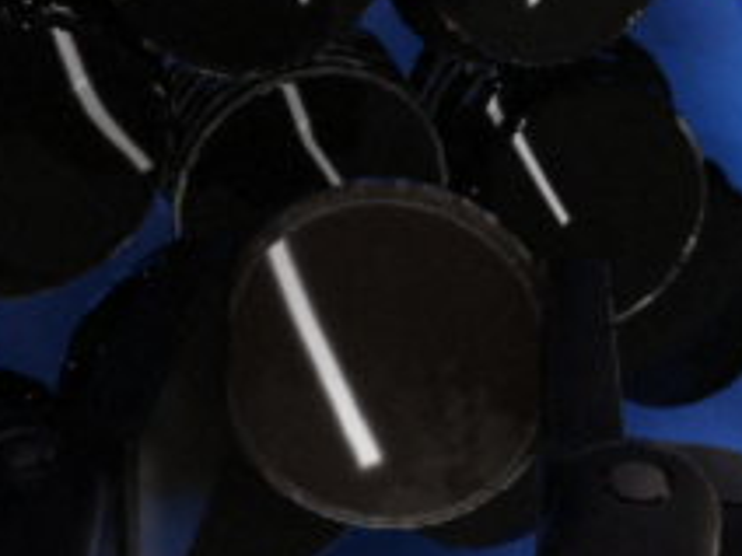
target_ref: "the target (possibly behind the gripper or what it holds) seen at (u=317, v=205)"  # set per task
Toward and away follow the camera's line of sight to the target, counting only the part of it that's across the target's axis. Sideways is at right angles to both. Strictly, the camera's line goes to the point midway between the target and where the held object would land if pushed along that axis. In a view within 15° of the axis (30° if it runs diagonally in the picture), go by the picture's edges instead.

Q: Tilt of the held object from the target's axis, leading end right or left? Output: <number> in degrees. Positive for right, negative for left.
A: 18
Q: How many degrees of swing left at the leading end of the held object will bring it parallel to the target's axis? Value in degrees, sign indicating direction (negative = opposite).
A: 18
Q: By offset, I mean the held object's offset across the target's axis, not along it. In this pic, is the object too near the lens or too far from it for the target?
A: Too near
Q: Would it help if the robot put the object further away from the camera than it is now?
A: Yes
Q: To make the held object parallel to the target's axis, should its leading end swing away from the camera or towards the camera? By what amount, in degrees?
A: 14° towards
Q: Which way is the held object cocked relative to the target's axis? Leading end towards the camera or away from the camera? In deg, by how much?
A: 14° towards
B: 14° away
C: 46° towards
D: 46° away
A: B
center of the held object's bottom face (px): [388, 345]
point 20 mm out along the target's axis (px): [354, 285]
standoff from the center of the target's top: 35 mm
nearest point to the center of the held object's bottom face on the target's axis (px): [388, 360]
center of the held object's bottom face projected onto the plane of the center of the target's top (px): [316, 193]
